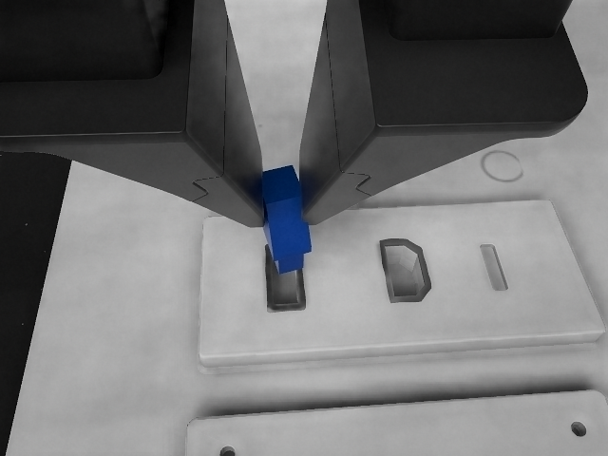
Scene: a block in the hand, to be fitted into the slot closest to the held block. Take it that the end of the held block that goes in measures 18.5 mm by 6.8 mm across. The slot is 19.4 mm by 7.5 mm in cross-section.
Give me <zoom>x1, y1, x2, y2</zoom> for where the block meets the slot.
<zoom>180, 140, 390, 350</zoom>
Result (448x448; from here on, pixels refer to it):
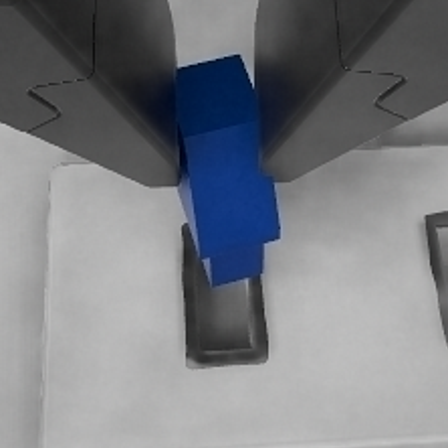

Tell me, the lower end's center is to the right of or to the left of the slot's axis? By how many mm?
Left, 0.5 mm

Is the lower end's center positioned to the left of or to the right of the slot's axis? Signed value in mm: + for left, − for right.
0.5

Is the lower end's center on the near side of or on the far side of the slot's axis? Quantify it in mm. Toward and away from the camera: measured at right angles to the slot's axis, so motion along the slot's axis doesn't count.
Near side, 0.5 mm

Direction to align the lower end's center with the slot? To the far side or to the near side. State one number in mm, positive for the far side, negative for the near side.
0.5

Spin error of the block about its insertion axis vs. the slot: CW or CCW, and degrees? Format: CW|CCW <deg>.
CCW 13

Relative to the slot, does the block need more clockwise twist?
Yes.

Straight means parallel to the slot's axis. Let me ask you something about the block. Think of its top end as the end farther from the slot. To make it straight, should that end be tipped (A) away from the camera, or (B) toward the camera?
A

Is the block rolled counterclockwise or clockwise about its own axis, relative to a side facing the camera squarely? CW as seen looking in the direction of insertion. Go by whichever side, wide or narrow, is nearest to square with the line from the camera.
Counterclockwise

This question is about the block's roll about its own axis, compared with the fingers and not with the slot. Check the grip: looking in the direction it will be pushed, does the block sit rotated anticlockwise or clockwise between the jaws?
It sits rotated anticlockwise between the jaws.

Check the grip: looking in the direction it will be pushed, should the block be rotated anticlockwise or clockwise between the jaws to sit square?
It should be rotated clockwise between the jaws.
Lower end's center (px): (217, 221)
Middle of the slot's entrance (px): (223, 290)
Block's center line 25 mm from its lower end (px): (212, 100)
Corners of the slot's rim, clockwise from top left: (193, 234), (244, 231), (254, 349), (199, 352)
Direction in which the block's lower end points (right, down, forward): [-0.01, 0.56, 0.83]
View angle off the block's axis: 33°

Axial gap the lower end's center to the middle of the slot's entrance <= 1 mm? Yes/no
No
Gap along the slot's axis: 18.0 mm
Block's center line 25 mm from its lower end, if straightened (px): (213, 95)
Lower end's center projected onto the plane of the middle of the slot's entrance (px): (219, 293)
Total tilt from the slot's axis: 2°
